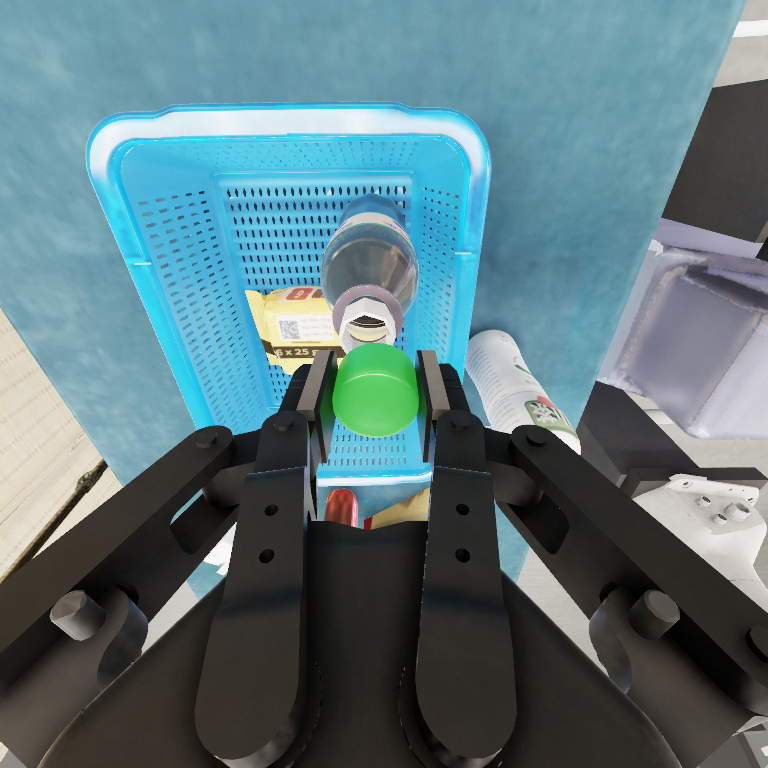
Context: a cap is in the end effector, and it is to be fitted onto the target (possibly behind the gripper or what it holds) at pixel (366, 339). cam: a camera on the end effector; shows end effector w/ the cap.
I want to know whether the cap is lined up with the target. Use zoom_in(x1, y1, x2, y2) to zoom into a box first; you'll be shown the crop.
zoom_in(290, 280, 450, 440)
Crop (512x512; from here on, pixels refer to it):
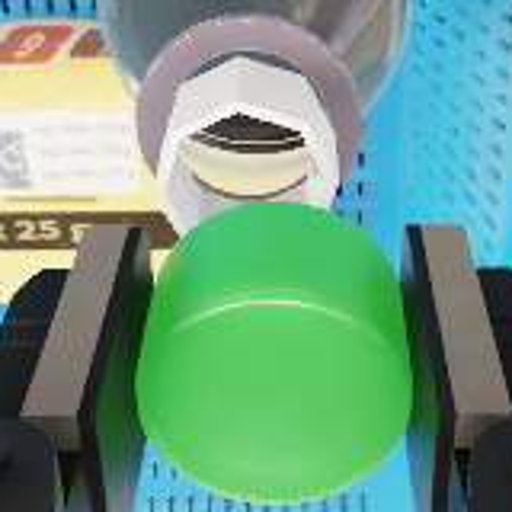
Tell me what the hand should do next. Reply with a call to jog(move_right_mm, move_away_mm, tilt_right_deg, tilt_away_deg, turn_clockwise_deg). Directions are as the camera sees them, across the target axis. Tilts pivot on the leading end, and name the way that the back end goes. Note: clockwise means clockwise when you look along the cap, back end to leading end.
jog(-4.6, -5.2, 1, 0, 0)
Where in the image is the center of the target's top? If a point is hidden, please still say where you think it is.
[245, 188]
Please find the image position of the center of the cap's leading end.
[277, 311]
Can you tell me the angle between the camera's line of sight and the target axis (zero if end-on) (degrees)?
27
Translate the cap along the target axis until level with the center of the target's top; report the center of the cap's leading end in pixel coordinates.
[277, 223]
